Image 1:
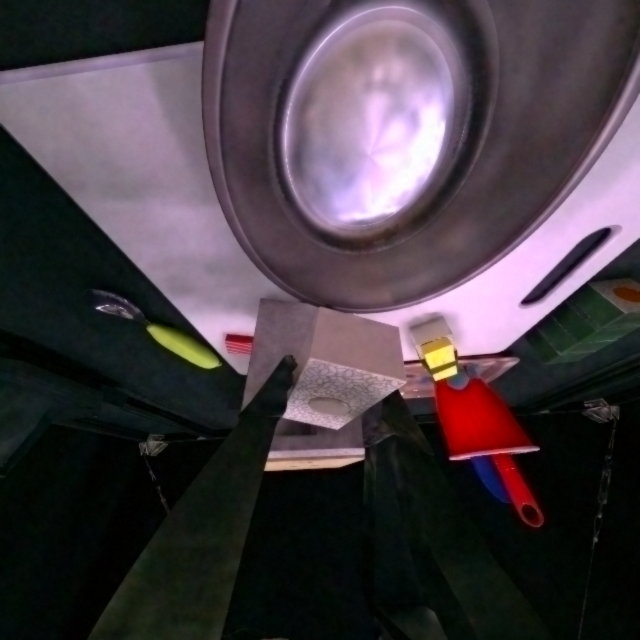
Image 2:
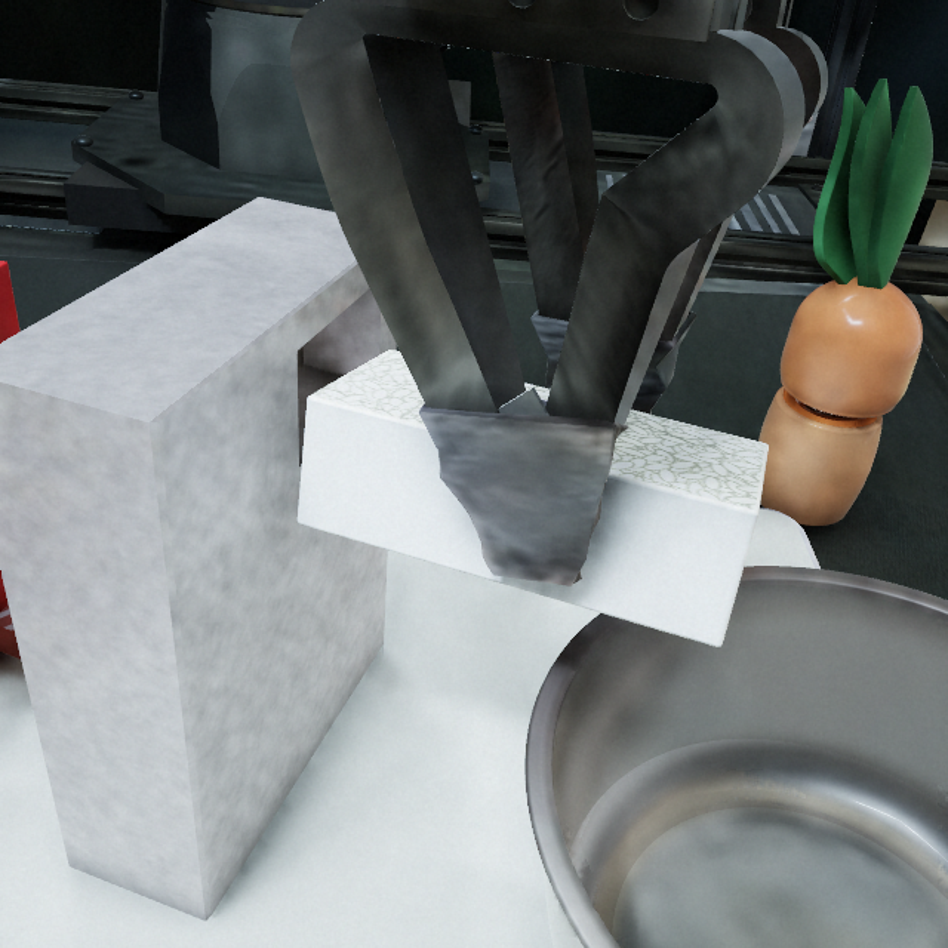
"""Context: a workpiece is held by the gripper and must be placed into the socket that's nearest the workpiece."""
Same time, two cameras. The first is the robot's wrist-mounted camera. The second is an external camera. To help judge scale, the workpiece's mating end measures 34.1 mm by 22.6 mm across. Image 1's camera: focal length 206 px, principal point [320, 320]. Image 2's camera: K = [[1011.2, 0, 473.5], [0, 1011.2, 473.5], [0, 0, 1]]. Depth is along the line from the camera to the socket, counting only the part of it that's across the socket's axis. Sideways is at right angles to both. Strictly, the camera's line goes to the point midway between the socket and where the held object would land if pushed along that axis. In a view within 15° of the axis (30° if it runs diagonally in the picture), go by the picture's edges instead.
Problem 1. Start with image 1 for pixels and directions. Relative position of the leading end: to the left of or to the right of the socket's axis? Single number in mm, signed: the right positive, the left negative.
10.1

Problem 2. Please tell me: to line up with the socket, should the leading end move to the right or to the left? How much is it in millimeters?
left, 10.1 mm

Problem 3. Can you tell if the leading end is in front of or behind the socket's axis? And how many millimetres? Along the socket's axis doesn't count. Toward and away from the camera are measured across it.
behind, 10.1 mm

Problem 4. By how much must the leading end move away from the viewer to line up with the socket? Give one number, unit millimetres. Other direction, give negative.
-10.1

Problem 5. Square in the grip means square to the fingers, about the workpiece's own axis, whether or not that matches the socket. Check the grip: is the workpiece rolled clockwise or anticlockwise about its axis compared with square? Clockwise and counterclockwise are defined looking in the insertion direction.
clockwise

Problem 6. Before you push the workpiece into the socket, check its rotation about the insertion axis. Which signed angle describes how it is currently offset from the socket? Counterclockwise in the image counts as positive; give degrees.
-11°
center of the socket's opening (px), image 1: [287, 413]
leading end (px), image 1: [312, 403]
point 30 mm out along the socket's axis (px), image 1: [294, 396]
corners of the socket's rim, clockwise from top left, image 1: [259, 393], [315, 394], [316, 435], [254, 436]
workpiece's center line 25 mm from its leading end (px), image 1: [322, 388]
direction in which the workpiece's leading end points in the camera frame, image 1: [-0.23, 0.61, 0.75]
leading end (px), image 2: [345, 430]
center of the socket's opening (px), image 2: [342, 369]
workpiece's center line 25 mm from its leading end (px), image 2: [478, 465]
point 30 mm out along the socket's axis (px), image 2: [494, 406]
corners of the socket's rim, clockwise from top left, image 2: [297, 351], [382, 277], [378, 384], [299, 468]
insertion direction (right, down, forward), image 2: [-0.94, -0.25, 0.23]
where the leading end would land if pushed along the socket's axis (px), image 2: [308, 421]
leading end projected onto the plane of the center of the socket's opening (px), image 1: [309, 407]
